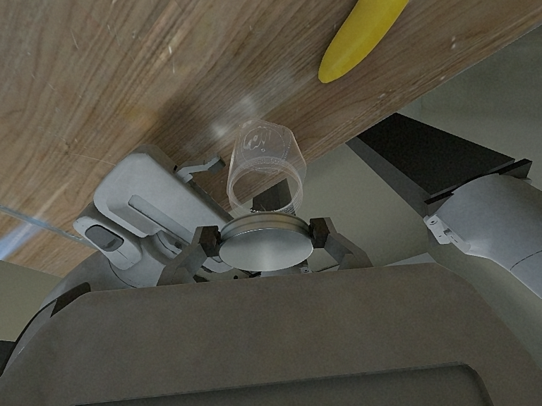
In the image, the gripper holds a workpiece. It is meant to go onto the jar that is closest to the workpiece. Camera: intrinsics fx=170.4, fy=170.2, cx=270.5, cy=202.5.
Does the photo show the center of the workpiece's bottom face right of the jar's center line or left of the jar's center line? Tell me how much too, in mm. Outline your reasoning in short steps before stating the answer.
Leading end at [265, 239], jar at [266, 200]
Gap along the axis ≈ 36.8 mm
Pushed straight on, it lands at [264, 211]
Its miss has a component of 3.0 px left
Scale that way ≈ 0.94 px/mm
Offset = 3.0 / 0.94 = 3.2 mm
Answer: left, 3.2 mm

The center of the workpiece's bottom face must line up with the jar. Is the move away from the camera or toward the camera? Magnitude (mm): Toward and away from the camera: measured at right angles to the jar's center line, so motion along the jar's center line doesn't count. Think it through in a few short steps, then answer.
Leading end at [265, 239], jar at [266, 200]
Gap along the axis ≈ 36.8 mm
Pushed straight on, it lands at [264, 211]
Its miss has a component of 11.6 px away from the camera
Scale that way ≈ 0.7 px/mm
Offset = 11.6 / 0.7 = 16.6 mm
Answer: toward, 16.6 mm

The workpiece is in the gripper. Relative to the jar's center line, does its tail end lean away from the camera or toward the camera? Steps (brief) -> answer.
If it were straight, the workpiece would be seen about 52° from end-on
It's seen about 60° from end-on
Its tail end leans 60 - 52 = 8° away from the camera, so its leading end points toward the camera
Answer: away

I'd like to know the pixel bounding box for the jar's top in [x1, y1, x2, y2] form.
[228, 167, 303, 225]

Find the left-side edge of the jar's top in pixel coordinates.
[229, 202]

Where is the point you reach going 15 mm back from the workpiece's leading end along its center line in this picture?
[266, 254]

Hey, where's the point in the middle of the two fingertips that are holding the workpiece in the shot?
[264, 225]

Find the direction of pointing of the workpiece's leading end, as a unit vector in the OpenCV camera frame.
[-0.07, -0.75, 0.66]
